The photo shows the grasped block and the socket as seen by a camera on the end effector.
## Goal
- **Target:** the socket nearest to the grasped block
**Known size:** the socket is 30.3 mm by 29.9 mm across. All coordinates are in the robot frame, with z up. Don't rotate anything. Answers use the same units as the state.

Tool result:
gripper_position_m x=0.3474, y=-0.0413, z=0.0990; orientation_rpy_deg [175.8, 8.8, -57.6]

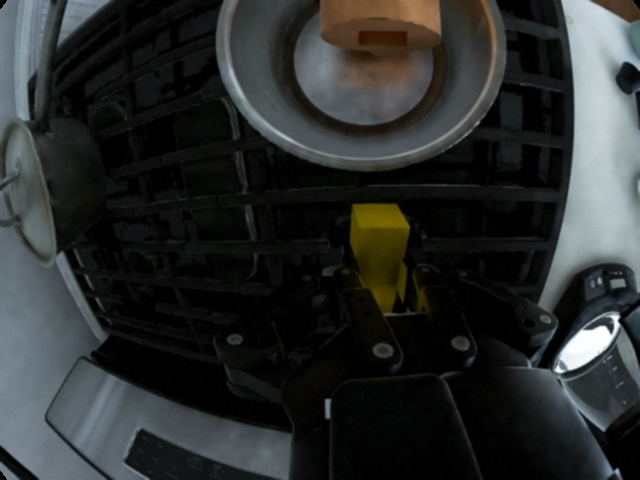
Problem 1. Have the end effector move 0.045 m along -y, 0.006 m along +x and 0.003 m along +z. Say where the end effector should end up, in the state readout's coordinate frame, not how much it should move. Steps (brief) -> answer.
Now at x=0.3474, y=-0.0413, z=0.0990
Move by x=0.0060, y=-0.0450, z=0.0030
x: 0.3474 + 0.0060 = 0.3534
y: -0.0413 - 0.0450 = -0.0863
z: 0.0990 + 0.0030 = 0.1020
Final answer: x=0.3534, y=-0.0863, z=0.1020
